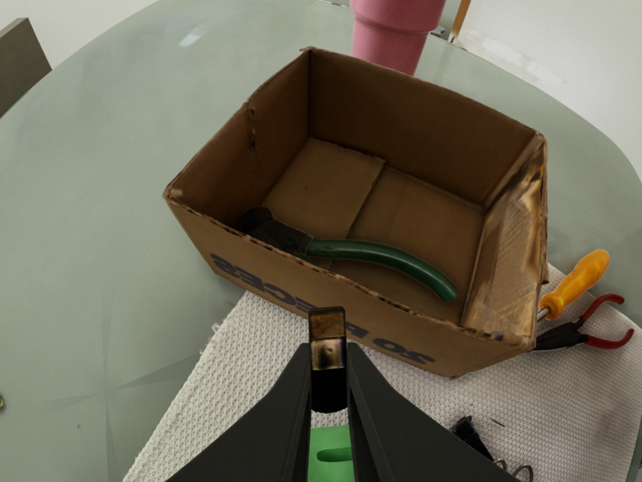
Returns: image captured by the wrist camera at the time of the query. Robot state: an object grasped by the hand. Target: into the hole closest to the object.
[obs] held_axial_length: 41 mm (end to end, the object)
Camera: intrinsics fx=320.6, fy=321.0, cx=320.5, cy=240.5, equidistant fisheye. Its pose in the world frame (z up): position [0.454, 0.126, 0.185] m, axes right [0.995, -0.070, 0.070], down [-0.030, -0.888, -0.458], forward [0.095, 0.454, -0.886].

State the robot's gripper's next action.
Shift the object 0.0056 m to the right and 0.0019 m further from the camera. Then guide it straight in.
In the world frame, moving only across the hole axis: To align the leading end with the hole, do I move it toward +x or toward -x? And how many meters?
+x, 0.0058 m
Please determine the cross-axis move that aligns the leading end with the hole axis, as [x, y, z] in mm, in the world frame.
[5.8, 0.6, -0.9]
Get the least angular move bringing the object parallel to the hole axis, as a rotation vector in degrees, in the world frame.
[0, 1, -1]
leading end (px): [330, 410]
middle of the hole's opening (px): [344, 454]
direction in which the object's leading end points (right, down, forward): [0.04, 0.99, 0.14]
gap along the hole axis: 0.0258 m
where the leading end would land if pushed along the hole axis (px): [330, 457]
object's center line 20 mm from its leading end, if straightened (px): [330, 364]
